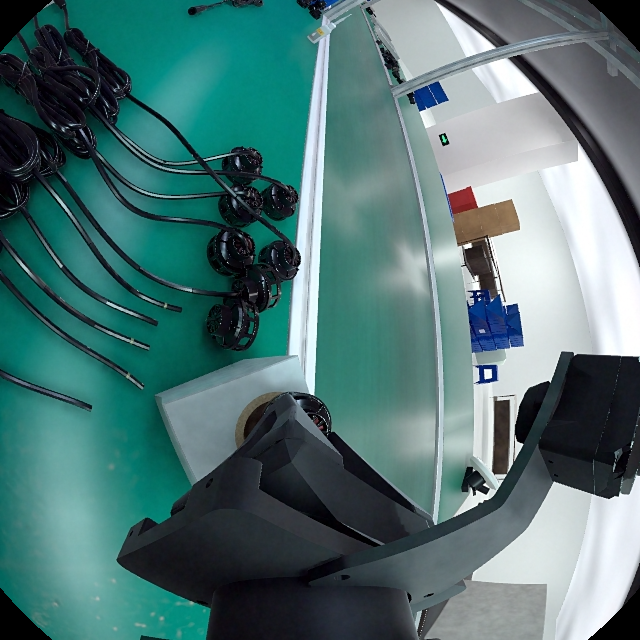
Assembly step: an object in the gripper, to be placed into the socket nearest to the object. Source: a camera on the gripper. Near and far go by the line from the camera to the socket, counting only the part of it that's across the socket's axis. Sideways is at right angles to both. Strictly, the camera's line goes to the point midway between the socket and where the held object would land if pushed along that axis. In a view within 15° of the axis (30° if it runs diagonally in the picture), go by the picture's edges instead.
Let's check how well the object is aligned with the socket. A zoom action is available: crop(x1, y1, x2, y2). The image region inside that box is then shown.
crop(180, 310, 350, 480)
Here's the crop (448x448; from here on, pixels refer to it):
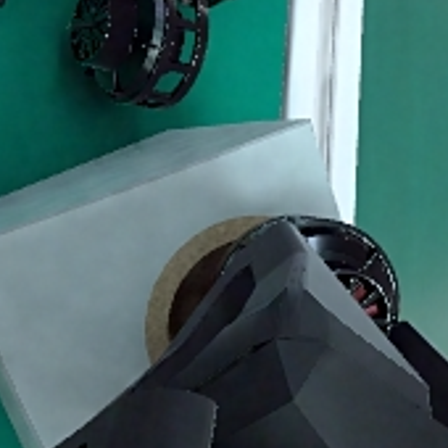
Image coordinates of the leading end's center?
(292, 299)
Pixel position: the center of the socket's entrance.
(254, 325)
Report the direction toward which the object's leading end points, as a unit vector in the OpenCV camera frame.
[-0.47, 0.14, 0.87]
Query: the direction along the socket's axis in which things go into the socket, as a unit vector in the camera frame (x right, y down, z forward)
[-0.52, 0.13, 0.84]
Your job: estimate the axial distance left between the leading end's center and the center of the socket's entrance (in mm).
3.2
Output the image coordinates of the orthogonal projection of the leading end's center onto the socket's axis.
(260, 329)
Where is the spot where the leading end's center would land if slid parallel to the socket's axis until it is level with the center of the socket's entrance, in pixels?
(286, 296)
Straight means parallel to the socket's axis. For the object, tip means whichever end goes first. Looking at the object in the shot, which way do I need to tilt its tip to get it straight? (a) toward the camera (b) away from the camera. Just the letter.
a
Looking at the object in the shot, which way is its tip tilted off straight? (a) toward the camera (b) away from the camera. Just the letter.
b
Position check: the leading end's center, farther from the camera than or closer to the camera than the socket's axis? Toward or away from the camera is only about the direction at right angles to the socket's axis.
farther
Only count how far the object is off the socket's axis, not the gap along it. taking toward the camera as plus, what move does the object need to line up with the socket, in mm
+3.8 mm
